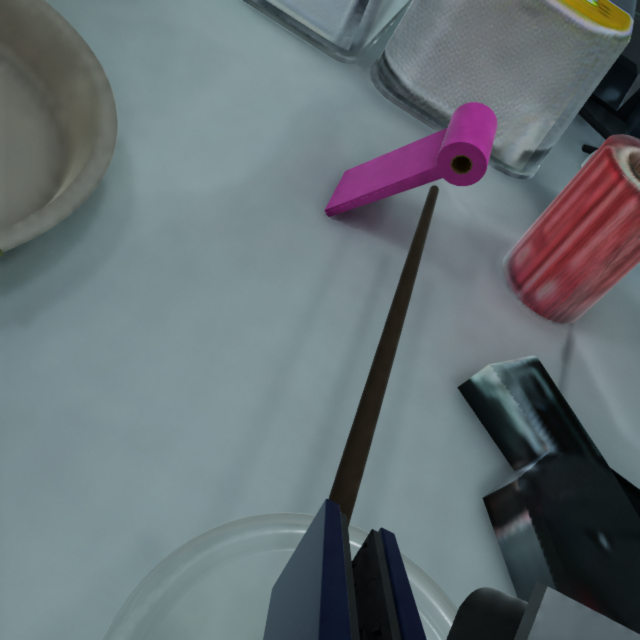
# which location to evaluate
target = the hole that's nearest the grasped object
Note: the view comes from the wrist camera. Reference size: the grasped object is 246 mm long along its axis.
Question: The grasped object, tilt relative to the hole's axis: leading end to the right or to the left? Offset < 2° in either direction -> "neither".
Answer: neither
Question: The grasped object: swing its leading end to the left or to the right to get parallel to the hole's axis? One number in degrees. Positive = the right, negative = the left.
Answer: 1.2
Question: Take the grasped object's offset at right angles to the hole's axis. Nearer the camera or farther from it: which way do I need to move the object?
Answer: Nearer the camera.
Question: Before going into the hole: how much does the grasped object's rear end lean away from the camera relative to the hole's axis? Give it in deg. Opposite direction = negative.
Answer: -0.9
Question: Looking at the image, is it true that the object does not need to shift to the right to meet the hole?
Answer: No
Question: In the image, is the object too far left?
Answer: Yes
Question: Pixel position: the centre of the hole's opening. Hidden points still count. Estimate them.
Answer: (461, 164)
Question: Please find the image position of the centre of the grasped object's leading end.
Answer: (434, 187)
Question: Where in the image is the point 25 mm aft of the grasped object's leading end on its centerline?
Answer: (425, 219)
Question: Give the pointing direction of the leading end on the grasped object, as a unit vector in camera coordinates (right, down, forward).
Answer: [0.26, -0.64, 0.72]
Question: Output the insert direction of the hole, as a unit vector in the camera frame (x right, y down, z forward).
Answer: [0.29, -0.64, 0.71]
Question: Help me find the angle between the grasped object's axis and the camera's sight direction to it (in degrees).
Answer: 31.1
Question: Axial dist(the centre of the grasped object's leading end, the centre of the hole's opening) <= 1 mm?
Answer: no
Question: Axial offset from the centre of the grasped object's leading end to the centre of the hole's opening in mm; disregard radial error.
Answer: 11 mm
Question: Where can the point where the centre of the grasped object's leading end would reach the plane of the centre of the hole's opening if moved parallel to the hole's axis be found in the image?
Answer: (439, 174)
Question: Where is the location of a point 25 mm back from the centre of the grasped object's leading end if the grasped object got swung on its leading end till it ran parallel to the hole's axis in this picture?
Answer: (423, 220)
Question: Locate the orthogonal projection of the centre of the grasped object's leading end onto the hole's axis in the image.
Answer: (457, 177)
